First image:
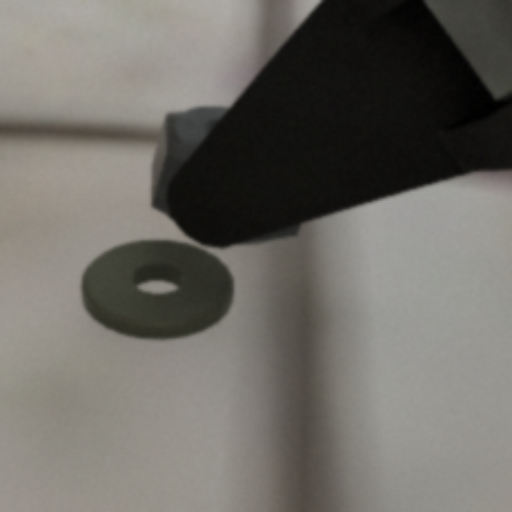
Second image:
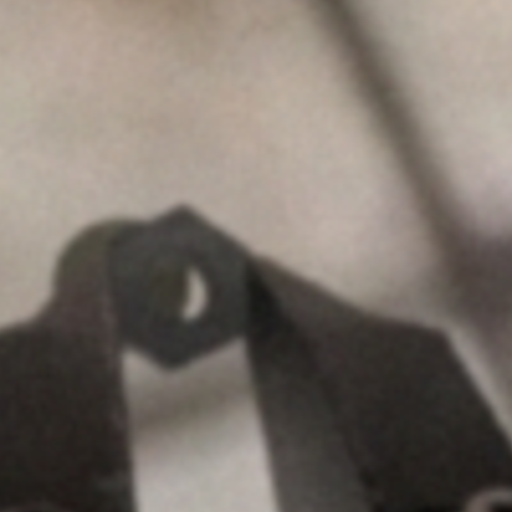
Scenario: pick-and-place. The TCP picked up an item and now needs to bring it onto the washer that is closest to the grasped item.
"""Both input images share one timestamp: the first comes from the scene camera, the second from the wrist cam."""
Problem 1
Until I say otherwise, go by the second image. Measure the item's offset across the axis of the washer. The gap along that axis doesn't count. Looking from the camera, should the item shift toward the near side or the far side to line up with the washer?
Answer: Far side
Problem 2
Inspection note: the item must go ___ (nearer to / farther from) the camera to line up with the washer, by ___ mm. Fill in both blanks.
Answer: Farther from, 4.2 mm
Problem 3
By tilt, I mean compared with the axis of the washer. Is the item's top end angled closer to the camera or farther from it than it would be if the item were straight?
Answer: It's angled closer to the camera.
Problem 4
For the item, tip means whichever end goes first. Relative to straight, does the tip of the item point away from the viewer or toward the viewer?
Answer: away
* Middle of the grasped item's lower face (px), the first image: [220, 206]
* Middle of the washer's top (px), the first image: [157, 278]
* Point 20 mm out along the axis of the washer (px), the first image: [165, 102]
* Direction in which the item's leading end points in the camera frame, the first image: [-0.34, 0.68, 0.65]
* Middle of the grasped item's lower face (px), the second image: [172, 296]
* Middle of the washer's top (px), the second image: [122, 280]
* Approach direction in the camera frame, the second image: [0.08, 0.24, 0.97]
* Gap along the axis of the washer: 6.9 mm
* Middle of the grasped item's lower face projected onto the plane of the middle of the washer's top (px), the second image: [171, 316]
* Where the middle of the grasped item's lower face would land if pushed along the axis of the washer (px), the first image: [216, 262]
